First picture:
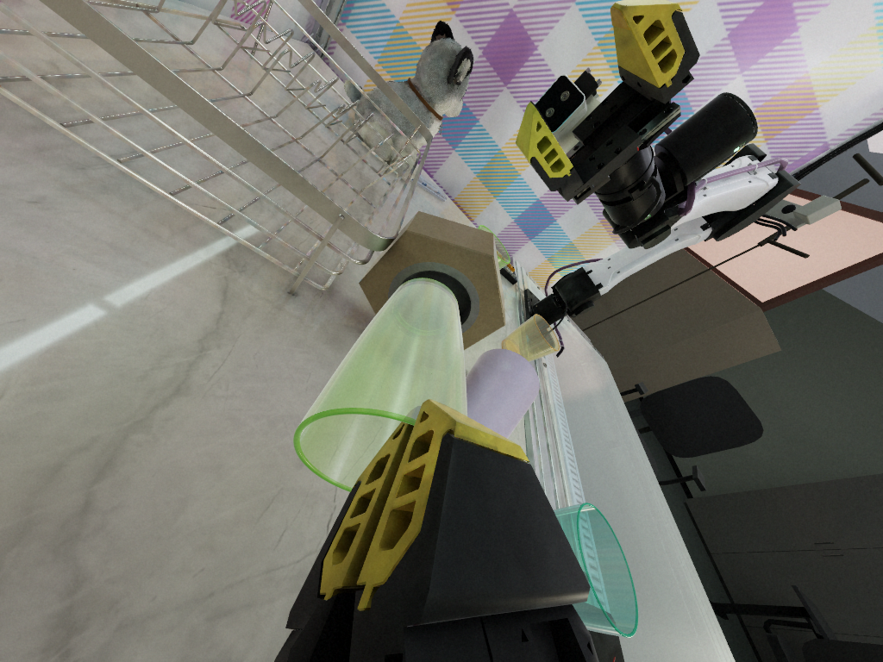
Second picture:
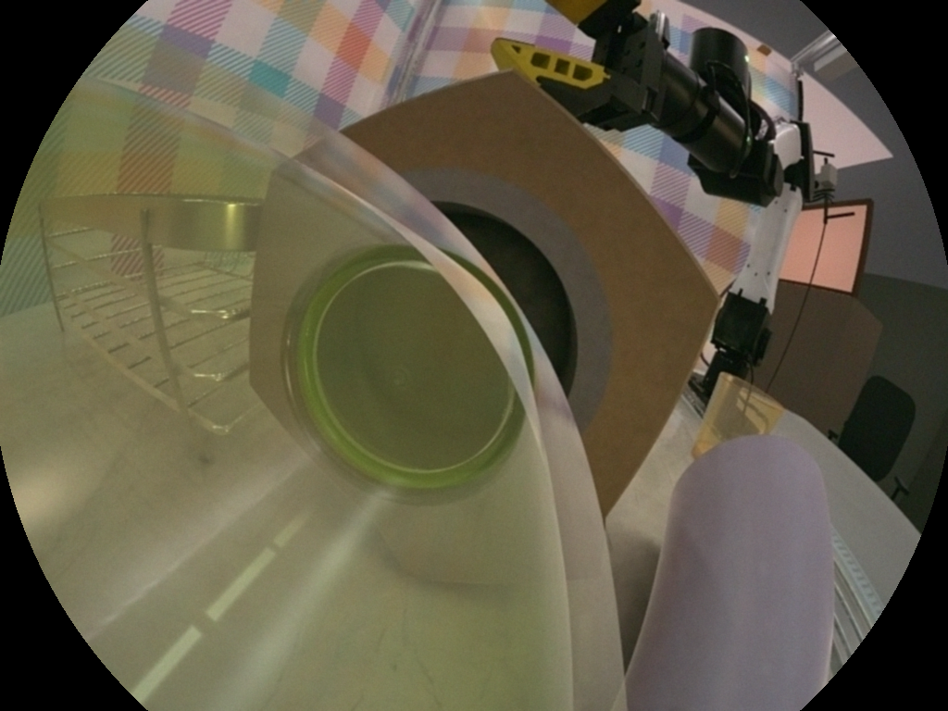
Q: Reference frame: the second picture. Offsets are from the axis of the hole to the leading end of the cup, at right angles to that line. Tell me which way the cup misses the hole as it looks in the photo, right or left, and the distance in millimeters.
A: Left, 4.9 millimeters
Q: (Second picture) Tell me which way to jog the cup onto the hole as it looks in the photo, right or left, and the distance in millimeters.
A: Right, 4.9 millimeters
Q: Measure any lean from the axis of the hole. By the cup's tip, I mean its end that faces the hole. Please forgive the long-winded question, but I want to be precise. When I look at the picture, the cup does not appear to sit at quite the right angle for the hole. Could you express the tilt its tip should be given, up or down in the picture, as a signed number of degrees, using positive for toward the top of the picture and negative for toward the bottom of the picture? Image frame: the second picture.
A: +4°
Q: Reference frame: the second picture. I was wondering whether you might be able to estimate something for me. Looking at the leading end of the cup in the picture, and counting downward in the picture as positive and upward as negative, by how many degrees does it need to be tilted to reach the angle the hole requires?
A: -4°
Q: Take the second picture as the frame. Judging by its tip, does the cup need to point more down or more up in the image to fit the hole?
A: up
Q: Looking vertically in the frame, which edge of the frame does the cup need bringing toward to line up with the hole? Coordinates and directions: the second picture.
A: The top edge
